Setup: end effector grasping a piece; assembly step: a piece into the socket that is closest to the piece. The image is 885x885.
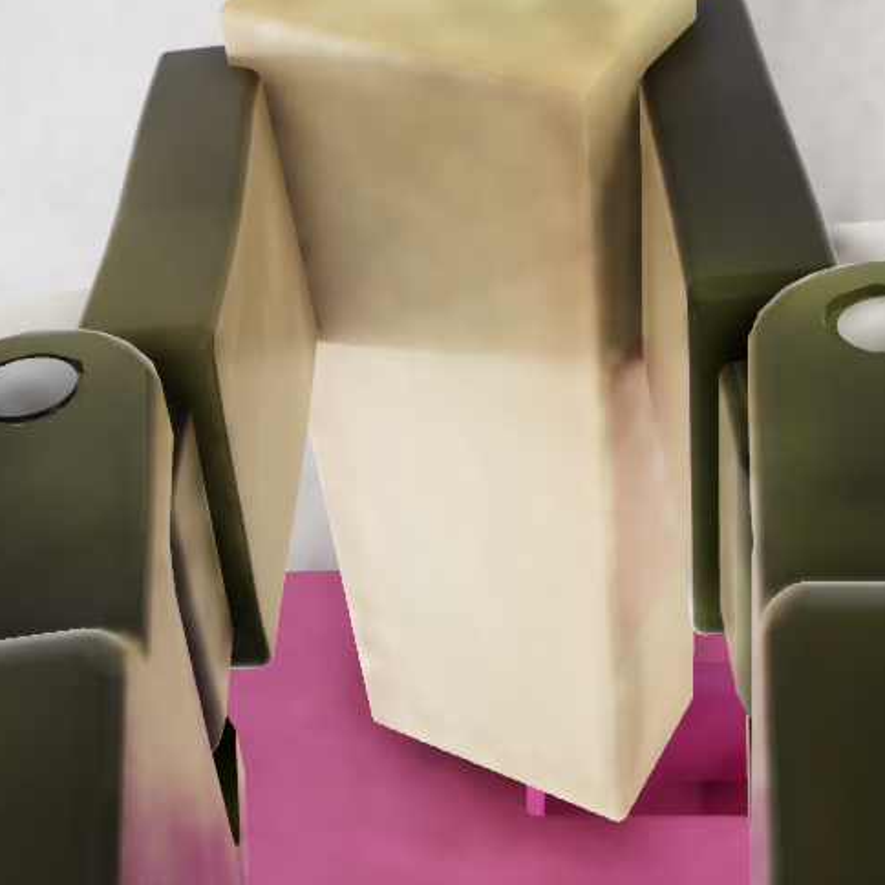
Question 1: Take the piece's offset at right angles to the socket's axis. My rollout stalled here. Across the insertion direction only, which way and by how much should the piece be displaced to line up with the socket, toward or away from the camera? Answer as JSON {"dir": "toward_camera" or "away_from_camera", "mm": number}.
{"dir": "away_from_camera", "mm": 0.8}
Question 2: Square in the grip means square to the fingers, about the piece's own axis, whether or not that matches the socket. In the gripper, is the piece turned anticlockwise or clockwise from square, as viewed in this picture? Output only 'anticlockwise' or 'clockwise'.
clockwise
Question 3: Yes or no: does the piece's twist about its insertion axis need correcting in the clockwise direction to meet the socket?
No
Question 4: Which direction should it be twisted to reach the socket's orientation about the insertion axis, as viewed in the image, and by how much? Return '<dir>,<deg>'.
counterclockwise,26
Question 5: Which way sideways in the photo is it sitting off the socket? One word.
left
